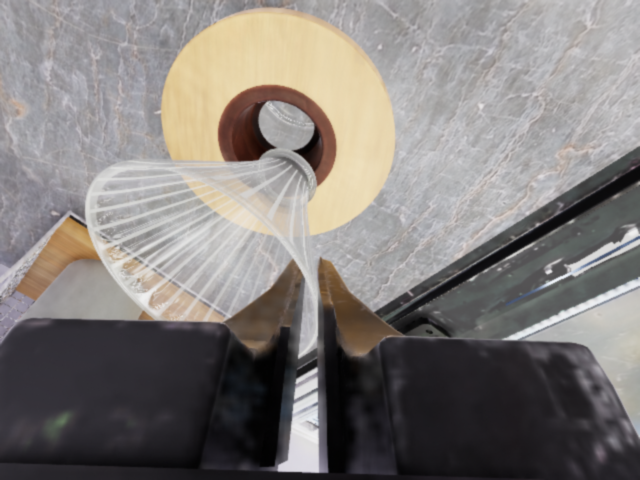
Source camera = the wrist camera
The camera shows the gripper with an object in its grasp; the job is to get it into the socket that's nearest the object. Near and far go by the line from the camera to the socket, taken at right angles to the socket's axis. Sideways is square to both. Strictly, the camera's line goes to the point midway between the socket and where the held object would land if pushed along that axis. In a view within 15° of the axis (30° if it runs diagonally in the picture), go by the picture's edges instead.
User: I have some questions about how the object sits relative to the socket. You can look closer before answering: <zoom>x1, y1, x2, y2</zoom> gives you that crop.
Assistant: <zoom>160, 50, 440, 330</zoom>
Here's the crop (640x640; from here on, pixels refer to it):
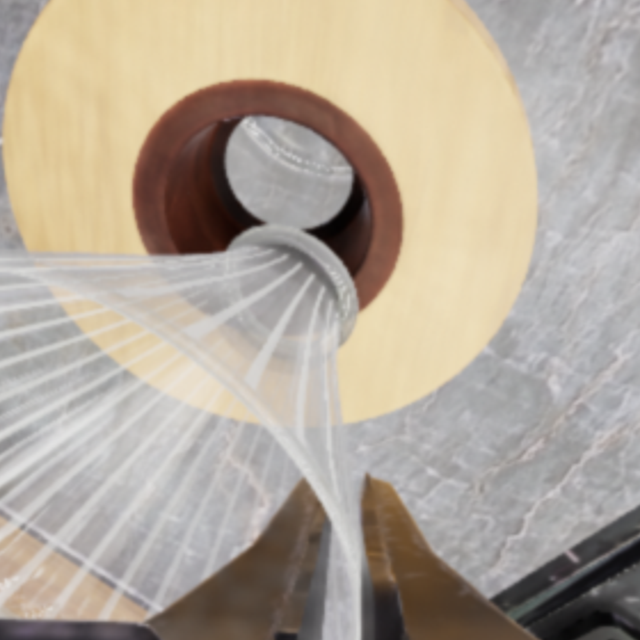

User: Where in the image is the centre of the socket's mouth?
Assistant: x=266, y=221

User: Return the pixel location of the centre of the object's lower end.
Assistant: x=290, y=292

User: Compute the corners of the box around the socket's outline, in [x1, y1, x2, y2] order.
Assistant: [165, 117, 368, 310]

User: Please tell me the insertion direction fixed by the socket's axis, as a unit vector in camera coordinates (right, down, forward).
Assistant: [0.11, -0.63, 0.77]

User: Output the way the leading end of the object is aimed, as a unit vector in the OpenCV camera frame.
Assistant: [0.35, -0.60, 0.72]

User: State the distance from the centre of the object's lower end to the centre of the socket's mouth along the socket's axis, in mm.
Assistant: 8.5

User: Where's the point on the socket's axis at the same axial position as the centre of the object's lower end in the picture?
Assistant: x=259, y=238

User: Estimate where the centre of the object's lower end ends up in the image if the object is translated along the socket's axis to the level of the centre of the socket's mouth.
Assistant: x=296, y=273

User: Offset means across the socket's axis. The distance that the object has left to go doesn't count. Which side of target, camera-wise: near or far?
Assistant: Far.

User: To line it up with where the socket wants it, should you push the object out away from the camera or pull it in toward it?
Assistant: Pull in

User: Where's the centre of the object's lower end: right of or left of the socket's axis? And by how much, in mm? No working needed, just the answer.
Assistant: 10.6 mm right

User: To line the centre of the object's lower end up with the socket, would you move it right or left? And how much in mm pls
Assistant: 10.6 mm left

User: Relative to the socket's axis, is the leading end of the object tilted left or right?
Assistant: Right

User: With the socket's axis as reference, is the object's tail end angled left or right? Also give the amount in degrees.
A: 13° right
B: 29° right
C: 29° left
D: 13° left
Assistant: D

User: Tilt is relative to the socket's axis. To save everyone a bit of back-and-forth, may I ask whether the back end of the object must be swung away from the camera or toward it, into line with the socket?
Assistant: Toward

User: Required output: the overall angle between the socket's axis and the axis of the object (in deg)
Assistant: 15
